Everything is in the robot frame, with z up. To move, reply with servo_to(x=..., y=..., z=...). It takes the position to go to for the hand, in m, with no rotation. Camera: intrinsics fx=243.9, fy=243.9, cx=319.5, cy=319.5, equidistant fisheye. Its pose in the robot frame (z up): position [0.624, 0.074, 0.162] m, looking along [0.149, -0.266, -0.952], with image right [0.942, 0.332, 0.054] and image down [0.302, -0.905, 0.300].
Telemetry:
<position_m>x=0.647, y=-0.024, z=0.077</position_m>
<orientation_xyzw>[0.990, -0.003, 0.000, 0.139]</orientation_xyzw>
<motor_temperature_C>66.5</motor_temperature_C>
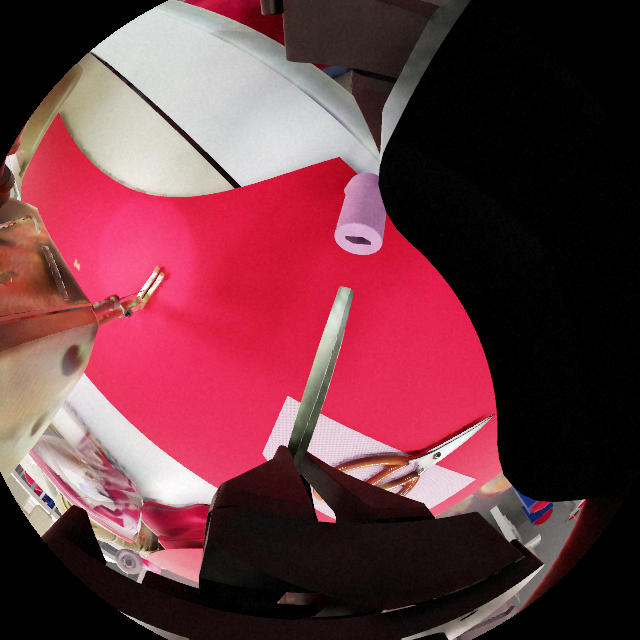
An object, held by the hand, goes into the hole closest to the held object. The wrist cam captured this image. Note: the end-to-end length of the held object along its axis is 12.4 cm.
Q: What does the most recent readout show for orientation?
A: [0.990, -0.003, 0.000, 0.139]
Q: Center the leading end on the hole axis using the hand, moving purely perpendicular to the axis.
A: servo_to(x=0.646, y=-0.021, z=0.081)
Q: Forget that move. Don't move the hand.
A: servo_to(x=0.647, y=-0.024, z=0.077)
